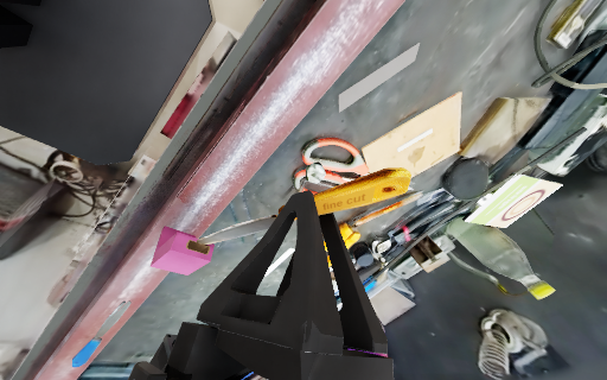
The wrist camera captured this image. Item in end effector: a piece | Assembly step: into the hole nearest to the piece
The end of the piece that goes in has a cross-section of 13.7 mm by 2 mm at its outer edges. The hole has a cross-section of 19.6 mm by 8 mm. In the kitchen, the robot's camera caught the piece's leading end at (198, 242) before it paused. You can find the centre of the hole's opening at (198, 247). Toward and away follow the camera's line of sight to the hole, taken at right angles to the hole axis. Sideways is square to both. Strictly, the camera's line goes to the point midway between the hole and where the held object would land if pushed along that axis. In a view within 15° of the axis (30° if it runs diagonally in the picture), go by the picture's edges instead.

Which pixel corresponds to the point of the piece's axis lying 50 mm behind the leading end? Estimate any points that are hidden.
(231, 233)
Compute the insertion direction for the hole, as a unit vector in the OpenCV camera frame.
[-0.72, 0.47, 0.52]
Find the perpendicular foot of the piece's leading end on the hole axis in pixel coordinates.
(199, 246)
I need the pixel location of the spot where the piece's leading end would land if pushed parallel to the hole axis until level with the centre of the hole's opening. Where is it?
(197, 243)
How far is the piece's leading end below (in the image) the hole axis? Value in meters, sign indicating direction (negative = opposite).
-0.0033
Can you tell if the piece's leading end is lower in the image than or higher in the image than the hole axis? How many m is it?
Higher, 0.0033 m
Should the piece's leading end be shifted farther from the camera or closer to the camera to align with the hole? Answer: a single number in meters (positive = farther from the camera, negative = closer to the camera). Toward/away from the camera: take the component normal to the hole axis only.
-0.0016
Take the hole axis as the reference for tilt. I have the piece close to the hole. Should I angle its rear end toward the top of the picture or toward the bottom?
Top
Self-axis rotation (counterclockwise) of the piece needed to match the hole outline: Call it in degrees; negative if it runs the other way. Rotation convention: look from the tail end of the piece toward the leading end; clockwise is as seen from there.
1
